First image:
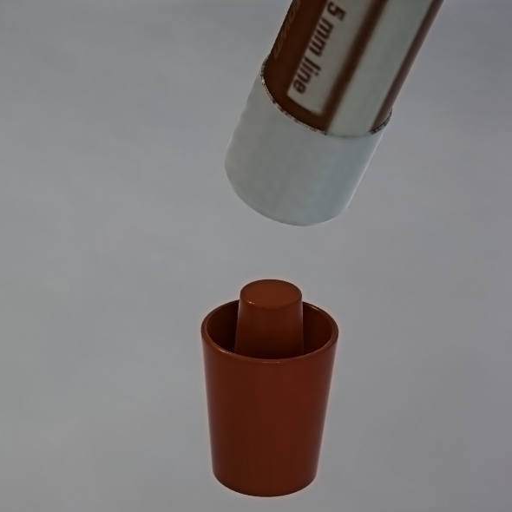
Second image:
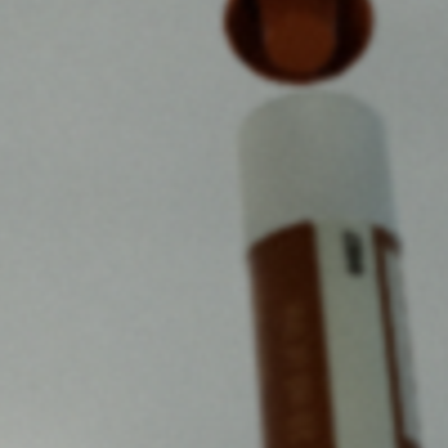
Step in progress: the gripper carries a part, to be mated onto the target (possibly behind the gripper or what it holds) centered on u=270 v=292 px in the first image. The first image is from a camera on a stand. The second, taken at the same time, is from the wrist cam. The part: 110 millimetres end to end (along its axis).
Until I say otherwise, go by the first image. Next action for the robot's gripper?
Swing the part's rear end 17° left and 18° away from the camera, pivoting on its leading end. Then slide it straight on.
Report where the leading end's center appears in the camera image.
(285,181)
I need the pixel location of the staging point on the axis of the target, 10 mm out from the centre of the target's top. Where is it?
(273,225)
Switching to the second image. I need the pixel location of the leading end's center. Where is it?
(310,131)
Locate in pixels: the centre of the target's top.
(300,45)
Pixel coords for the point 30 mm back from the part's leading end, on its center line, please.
(334,365)
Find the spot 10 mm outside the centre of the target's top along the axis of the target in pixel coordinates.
(302,87)
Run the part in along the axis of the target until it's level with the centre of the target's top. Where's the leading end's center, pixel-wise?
(305,56)
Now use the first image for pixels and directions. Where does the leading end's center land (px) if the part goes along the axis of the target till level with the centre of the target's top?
(281,295)
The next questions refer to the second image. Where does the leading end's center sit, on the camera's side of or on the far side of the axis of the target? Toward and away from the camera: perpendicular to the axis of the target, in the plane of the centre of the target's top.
far side
